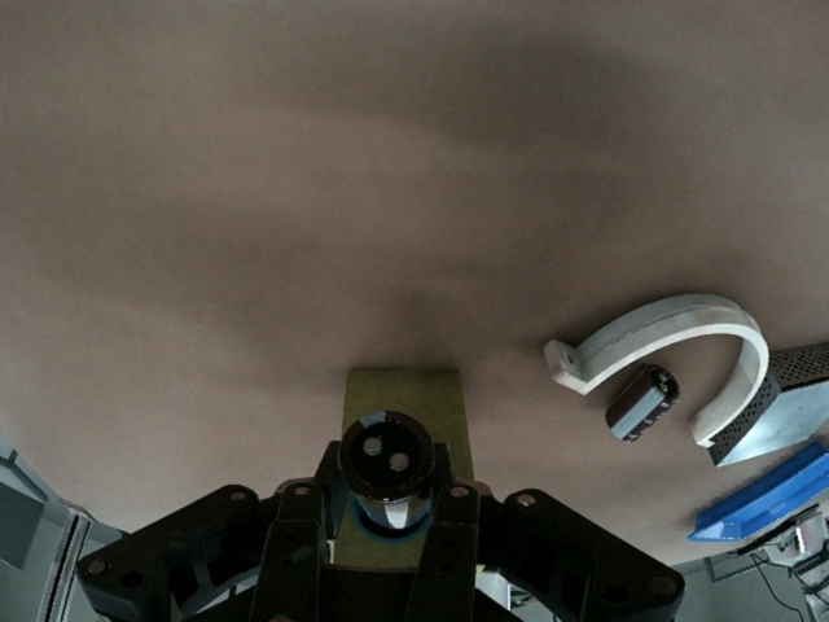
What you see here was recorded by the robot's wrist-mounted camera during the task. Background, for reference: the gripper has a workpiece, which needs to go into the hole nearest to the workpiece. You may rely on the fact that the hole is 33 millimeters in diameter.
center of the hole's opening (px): (392, 504)
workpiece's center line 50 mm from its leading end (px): (388, 463)
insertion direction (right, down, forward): [0.00, 0.75, 0.66]
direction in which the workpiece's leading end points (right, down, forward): [0.01, 0.62, 0.79]
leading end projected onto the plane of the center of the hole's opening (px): (396, 498)
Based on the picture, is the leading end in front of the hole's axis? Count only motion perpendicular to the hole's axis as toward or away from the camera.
no
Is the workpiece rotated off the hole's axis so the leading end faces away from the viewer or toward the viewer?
away
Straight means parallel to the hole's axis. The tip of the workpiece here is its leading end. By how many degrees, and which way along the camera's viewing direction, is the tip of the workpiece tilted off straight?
10° away from the camera
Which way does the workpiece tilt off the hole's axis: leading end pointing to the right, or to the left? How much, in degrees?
right, 2 deg
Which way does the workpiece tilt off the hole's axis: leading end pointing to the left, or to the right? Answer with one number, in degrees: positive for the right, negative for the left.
2
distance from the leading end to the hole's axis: 3.4 mm
